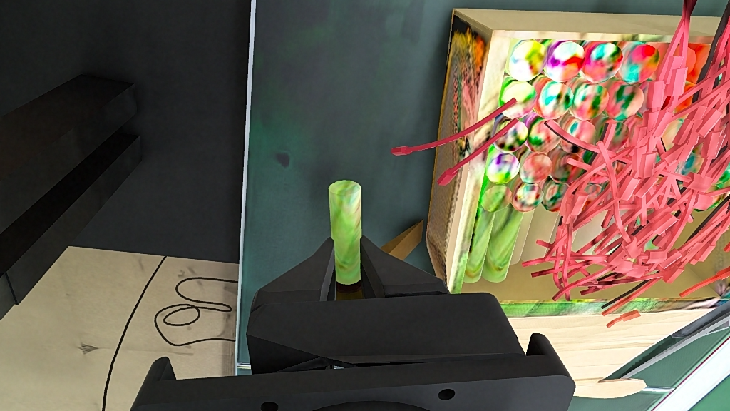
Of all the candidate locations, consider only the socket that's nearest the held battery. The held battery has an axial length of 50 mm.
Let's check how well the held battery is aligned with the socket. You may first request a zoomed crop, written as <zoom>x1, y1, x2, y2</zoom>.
<zoom>270, 160, 420, 310</zoom>
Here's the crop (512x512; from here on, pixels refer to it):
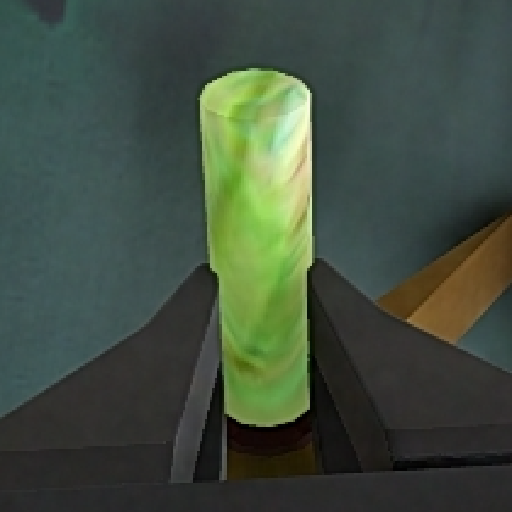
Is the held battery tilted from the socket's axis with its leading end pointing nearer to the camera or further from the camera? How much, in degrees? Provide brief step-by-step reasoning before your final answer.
Leading end at [266, 400]
50 mm back along its center line: [254, 87]
If it were straight, that would be at [259, 103]
The difference has a component of 17.2 px further from the camera
At about 4.13 px/mm, that's 17.2 / 4.13 = 4.2 mm
Its tail end leans asin(4.2 / 50) = 5° that way, so its leading end points nearer to the camera
=> 5° nearer
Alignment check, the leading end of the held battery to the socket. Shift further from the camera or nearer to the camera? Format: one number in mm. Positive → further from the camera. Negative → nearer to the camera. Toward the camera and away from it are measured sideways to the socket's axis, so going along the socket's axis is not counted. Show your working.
Leading end at [266, 400], socket at [267, 410]
Gap along the axis ≈ 1.9 mm
Pushed straight in, it lands at [266, 410]
Its miss has a component of 0.3 px further from the camera
Scale that way ≈ 4.9 px/mm
Offset = 0.3 / 4.9 = 0.1 mm
=> -0.1
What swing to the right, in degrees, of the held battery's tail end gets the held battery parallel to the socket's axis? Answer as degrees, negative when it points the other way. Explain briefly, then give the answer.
Leading end at [266, 400]
50 mm back along its center line: [254, 87]
If it were straight, that would be at [259, 103]
The difference has a component of 4.4 px to the left
At about 8.02 px/mm, that's 4.4 / 8.02 = 0.5 mm
Its tail end leans asin(0.5 / 50) = 1° that way, so its leading end points to the right
=> 1
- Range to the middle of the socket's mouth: 20.0 cm
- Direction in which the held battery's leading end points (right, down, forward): [0.01, 0.88, 0.48]
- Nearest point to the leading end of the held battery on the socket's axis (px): [266, 400]
